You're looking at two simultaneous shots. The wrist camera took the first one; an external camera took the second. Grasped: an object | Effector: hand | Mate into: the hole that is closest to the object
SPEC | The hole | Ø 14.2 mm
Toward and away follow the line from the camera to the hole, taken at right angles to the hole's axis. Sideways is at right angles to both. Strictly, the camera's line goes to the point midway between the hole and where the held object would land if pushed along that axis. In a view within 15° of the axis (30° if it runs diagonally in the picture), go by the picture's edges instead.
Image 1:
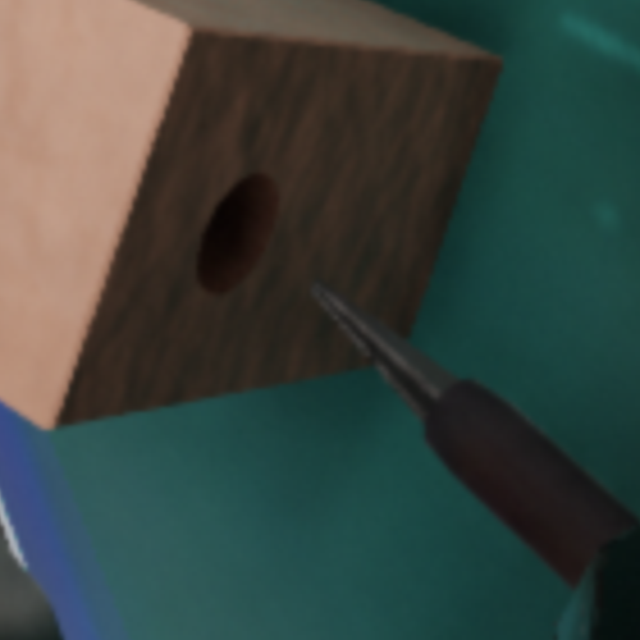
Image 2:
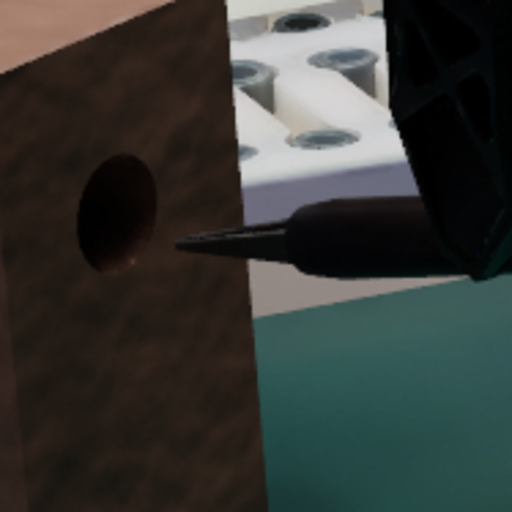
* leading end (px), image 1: (314, 284)
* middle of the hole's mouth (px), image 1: (238, 233)
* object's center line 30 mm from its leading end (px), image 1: (501, 457)
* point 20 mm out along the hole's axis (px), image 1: (386, 312)
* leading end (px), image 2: (179, 244)
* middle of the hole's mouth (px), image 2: (117, 214)
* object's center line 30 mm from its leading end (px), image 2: (354, 238)
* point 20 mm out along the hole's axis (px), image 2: (252, 241)
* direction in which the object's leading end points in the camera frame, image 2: [-0.56, 0.04, 0.83]
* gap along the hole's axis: 10.2 mm
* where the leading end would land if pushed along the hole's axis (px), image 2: (111, 230)
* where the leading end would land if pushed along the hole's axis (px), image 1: (242, 244)
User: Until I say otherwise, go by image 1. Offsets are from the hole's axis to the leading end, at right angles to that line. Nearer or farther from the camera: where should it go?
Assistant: nearer
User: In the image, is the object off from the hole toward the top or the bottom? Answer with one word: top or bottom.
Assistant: bottom
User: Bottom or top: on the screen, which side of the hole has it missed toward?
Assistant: bottom
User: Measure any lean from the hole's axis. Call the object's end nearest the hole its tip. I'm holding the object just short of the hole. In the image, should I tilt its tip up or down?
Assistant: Down
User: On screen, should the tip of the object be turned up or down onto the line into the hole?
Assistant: down
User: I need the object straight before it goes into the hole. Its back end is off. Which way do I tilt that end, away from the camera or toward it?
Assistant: Away from the camera.
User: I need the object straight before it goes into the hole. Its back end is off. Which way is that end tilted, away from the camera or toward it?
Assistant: Toward the camera.
